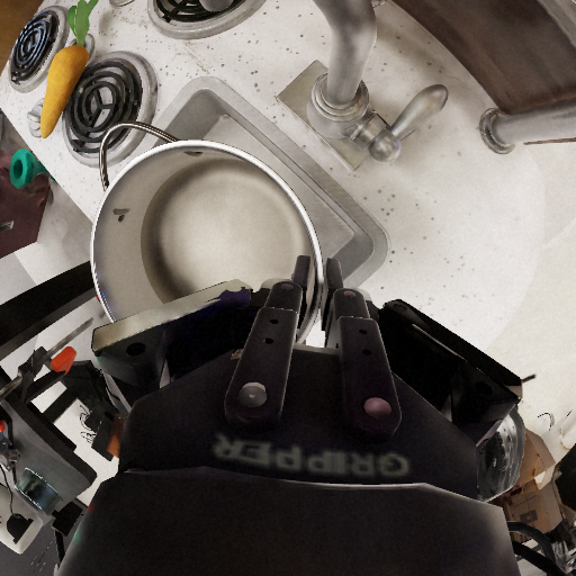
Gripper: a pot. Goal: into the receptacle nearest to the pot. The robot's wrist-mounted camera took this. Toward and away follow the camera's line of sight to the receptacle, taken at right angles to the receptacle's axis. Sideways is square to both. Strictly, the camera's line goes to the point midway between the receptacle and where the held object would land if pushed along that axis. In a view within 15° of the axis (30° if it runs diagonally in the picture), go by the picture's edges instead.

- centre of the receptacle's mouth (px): [231, 222]
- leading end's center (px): [226, 247]
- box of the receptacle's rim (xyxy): [113, 84, 380, 350]
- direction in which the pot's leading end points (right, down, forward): [0.12, -0.34, 0.93]
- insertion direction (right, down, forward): [0.12, -0.35, 0.93]

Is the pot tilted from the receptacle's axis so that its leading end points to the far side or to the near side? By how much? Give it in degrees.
0°

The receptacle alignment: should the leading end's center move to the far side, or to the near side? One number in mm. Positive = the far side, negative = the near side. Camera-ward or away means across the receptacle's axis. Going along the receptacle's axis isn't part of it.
15

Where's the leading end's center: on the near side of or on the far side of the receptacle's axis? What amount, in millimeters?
near side, 15 mm
